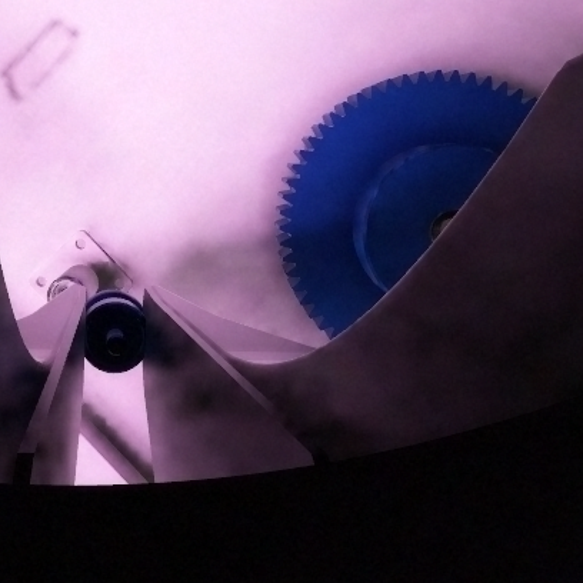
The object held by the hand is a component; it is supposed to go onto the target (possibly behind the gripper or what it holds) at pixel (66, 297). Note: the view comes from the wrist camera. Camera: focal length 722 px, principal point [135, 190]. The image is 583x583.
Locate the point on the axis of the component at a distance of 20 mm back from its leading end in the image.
[116, 343]
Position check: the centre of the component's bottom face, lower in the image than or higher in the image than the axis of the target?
lower
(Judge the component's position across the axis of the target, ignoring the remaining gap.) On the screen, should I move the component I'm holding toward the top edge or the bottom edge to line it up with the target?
top
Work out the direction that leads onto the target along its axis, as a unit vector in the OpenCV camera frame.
[0.10, -0.06, 0.99]
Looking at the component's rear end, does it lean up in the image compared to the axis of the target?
yes
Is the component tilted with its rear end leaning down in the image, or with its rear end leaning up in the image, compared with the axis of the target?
up
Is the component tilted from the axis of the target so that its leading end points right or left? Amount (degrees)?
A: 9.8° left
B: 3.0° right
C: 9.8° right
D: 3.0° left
A
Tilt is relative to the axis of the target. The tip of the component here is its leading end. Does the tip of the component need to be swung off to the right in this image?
Yes.
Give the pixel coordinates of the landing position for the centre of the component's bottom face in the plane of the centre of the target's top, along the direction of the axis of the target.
[114, 319]
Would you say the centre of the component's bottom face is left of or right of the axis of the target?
right
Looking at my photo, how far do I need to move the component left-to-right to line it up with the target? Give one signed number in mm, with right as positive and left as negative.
-9.8 mm
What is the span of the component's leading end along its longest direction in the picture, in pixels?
71 px
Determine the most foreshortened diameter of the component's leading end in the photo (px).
69 px
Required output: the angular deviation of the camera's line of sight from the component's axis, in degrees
9.6°
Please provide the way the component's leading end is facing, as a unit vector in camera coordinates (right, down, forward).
[-0.07, 0.02, 1.00]
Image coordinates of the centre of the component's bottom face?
[112, 324]
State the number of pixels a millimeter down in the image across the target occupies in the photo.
4.9
